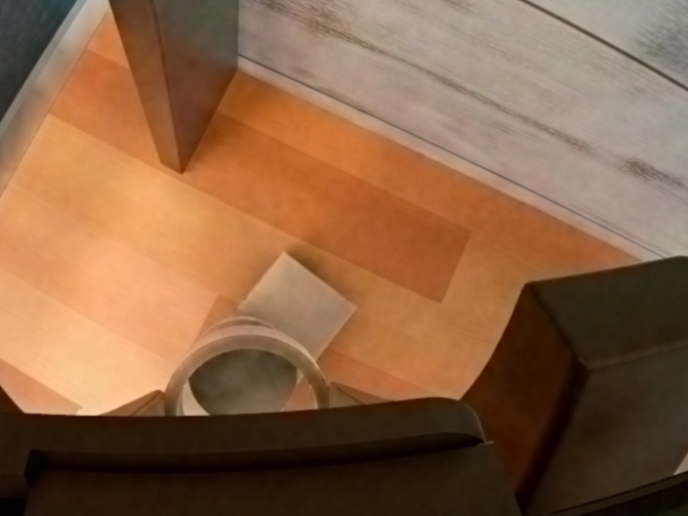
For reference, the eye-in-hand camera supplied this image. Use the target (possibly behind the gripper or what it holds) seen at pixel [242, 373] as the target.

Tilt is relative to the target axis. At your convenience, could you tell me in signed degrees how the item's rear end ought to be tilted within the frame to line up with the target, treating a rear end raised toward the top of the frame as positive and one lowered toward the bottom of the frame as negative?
+6°
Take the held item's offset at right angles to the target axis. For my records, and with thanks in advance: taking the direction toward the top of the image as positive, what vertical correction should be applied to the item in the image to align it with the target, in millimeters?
+6.7 mm
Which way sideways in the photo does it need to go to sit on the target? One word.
left
